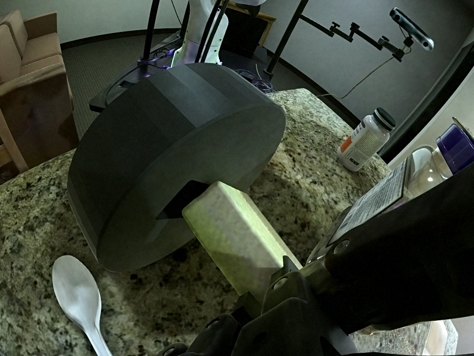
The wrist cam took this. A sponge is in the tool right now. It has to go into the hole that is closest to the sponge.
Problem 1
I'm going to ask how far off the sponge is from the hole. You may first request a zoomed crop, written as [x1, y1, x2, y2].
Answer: [110, 110, 320, 320]
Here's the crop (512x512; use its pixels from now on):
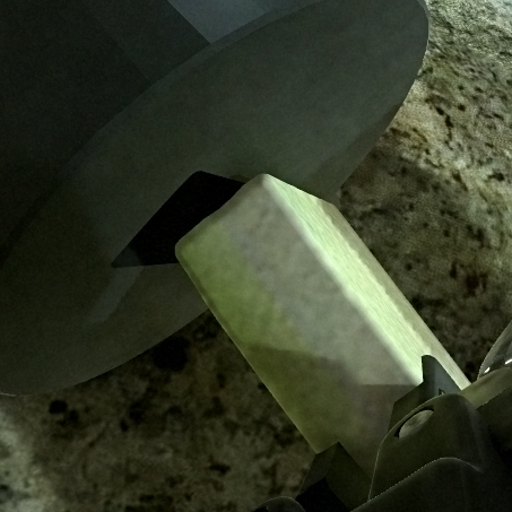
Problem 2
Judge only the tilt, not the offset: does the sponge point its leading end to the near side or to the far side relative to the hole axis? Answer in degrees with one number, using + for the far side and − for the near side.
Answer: -1
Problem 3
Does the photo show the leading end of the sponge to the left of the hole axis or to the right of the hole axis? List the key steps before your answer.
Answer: Leading end at x=269, y=217, hole at x=231, y=225
Gap along the axis ≈ 2.4 mm
Pushed straight in, it lands at x=262, y=210
Its miss has a component of 33.5 px right
Scale that way ≈ 4.5 px/mm
Offset = 33.5 / 4.5 = 7.4 mm
Final answer: Right
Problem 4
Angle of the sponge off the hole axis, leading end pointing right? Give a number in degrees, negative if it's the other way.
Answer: 6
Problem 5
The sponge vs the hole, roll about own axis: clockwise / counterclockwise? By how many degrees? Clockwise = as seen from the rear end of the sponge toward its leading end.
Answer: Clockwise, 2 deg
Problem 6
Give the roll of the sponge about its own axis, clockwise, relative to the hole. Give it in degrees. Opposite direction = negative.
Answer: 2
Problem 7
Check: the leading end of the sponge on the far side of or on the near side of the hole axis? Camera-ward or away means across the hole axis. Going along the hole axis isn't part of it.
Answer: Far side
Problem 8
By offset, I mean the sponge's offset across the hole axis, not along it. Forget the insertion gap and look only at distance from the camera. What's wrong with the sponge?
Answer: Too far from the camera.
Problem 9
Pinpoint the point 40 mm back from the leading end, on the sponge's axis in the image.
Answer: x=375, y=360
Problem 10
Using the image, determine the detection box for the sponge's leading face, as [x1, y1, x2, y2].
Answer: [165, 166, 332, 246]
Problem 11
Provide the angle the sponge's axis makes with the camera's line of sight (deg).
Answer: 77 deg
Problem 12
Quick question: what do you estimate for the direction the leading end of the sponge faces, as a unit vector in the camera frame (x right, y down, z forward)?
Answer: [-0.59, -0.77, 0.25]
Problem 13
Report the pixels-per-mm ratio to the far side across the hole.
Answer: 1.3
